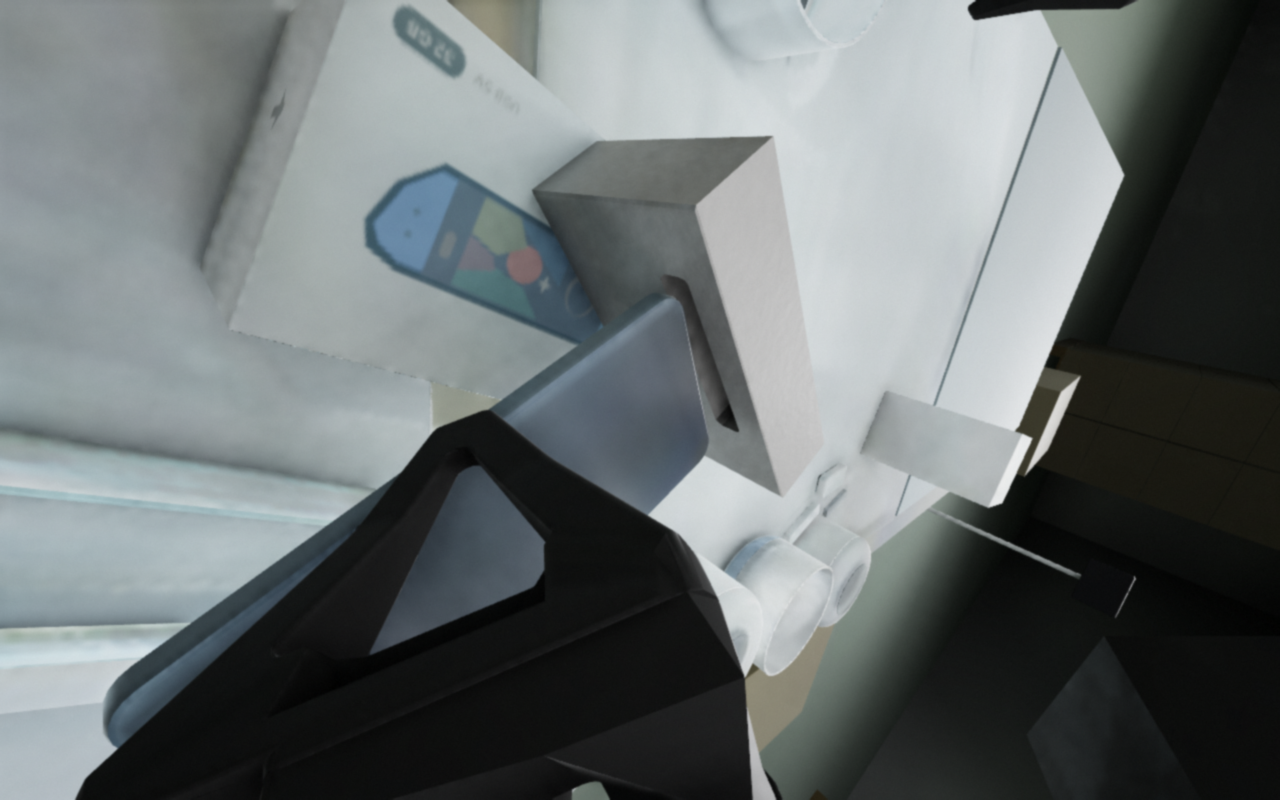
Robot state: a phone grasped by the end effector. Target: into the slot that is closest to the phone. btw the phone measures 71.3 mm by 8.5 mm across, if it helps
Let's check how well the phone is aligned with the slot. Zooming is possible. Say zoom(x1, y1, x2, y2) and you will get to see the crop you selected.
zoom(310, 130, 940, 760)
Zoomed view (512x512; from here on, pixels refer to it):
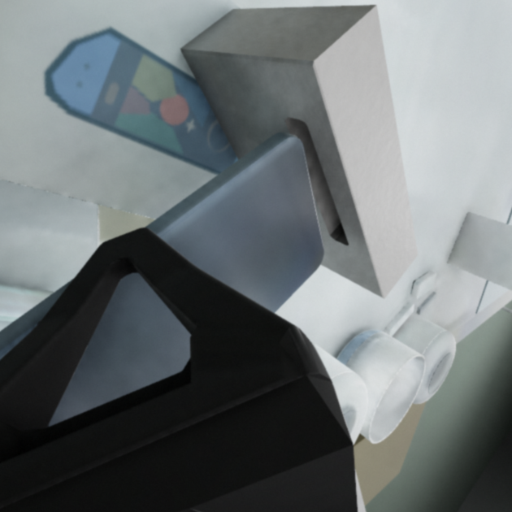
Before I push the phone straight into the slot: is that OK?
Not yet. Tilt the phone's tail end 5° to the right and 9° away from the viewer, pivoting on its leading end. Then guide it straight in.
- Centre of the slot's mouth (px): [320, 189]
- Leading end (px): [309, 199]
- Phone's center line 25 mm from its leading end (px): [270, 234]
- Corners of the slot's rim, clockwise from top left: [282, 115], [305, 121], [349, 247], [330, 238]
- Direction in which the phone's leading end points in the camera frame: [0.68, -0.58, 0.45]
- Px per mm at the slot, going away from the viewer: 1.1
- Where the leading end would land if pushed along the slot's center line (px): [319, 188]
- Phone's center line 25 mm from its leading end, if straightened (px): [271, 240]
